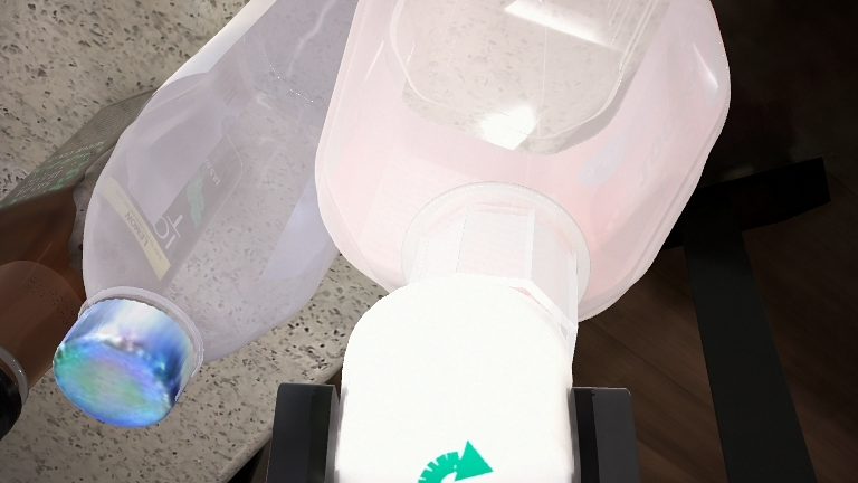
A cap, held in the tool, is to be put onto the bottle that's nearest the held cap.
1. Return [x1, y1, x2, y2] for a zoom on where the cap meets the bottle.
[290, 113, 660, 483]
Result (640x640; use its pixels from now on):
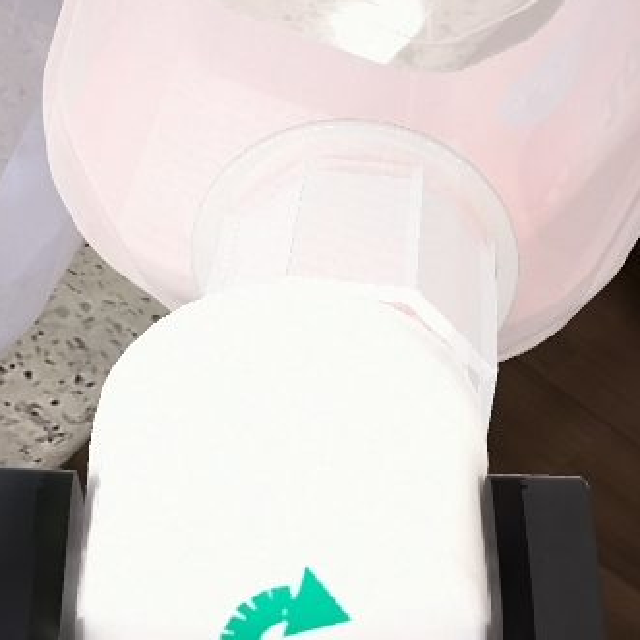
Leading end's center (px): [288, 441]
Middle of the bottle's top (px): [339, 403]
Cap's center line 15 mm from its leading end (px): [287, 572]
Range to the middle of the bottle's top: 13.2 cm
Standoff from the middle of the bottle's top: 5.6 mm
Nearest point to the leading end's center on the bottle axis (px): [334, 446]
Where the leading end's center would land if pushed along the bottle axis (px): [294, 399]
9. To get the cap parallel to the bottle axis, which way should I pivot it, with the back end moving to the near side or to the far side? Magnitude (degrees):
Far side, 1 degree
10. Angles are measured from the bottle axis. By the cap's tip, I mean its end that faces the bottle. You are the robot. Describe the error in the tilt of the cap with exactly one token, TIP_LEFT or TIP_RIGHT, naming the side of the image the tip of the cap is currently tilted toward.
TIP_LEFT
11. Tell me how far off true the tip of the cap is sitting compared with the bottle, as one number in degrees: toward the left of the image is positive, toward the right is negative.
6°
